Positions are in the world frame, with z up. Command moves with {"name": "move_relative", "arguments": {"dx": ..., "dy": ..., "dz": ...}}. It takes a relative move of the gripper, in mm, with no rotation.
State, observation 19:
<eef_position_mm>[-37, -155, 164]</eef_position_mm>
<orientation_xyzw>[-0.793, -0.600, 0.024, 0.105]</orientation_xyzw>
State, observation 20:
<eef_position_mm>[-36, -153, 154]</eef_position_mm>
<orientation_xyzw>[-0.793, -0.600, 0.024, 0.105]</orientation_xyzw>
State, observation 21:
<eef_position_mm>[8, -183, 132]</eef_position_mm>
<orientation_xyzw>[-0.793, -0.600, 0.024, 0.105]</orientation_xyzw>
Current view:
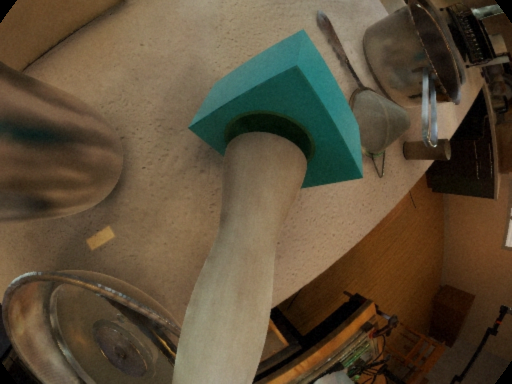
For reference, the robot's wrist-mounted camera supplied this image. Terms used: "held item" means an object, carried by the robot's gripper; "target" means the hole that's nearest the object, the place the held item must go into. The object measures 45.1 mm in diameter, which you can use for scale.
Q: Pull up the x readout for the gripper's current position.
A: 8
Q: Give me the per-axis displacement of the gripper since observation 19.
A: [45, -28, -32]
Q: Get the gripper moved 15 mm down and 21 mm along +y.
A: {"name": "move_relative", "arguments": {"dx": 0, "dy": 21, "dz": -15}}
